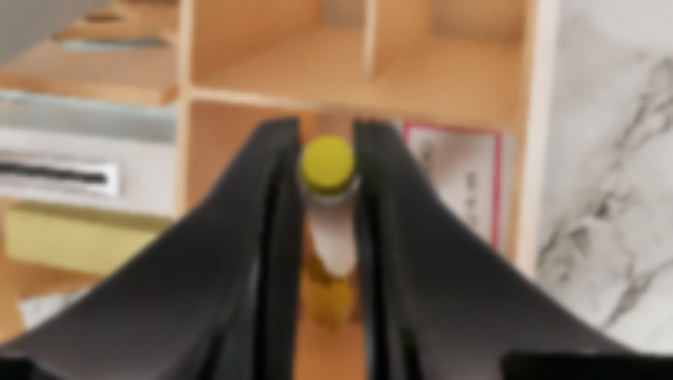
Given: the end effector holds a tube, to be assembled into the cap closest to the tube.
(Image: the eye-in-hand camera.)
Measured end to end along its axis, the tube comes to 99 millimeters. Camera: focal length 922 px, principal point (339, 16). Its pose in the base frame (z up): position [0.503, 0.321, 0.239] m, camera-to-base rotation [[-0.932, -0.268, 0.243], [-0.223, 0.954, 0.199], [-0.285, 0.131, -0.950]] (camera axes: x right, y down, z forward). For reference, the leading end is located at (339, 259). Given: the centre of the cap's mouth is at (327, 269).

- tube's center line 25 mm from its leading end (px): (337, 243)
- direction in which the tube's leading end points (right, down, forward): [0.02, 0.38, 0.92]
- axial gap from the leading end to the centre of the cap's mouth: 5 mm
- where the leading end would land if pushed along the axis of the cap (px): (338, 267)
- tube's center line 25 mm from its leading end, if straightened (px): (343, 216)

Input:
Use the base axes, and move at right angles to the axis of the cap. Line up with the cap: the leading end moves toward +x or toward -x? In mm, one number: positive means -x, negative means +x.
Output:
-2

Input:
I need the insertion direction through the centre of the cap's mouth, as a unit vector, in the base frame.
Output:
[0.07, 0.73, -0.68]

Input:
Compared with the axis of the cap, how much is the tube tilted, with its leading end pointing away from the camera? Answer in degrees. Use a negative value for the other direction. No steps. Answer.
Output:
+14

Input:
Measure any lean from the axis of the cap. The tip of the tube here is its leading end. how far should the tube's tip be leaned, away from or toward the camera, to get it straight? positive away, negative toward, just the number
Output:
-14°

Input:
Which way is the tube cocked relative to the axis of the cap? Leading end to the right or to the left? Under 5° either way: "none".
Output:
none

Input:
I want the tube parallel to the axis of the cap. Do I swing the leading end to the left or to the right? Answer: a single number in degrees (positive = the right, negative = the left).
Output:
-2

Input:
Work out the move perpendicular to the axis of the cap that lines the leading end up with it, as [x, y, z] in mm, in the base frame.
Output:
[2.4, 0.8, 1.1]

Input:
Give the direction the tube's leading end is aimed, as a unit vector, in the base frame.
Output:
[0.11, 0.55, -0.83]
